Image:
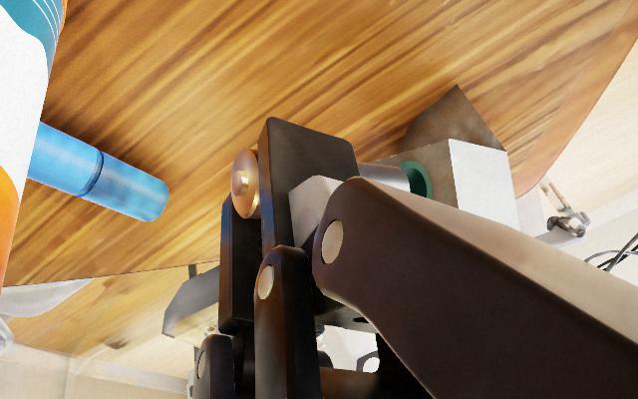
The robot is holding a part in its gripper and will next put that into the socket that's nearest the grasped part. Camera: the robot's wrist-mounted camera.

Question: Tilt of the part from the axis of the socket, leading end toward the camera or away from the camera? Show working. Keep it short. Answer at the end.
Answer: If it were straight, the part would be seen about 36° from end-on
It's seen about 45° from end-on
Its rear end leans 45 - 36 = 9° away from the camera, so its leading end points toward the camera
Answer: toward

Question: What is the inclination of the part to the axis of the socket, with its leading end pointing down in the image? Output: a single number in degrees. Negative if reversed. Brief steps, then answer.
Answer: Leading end at [395, 194]
30 mm back along its center line: [309, 189]
If it were straight, that would be at [321, 190]
The difference has a component of 0.6 px up in the image
At about 4.12 px/mm, that's 0.6 / 4.12 = 0.1 mm
Its rear end leans asin(0.1 / 30) = 0° that way
Answer: 0
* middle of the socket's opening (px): [407, 195]
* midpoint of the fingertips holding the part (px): [285, 171]
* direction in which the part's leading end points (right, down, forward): [0.81, 0.04, 0.59]
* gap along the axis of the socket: 6.4 mm
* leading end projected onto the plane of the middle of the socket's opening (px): [408, 195]
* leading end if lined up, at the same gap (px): [394, 194]
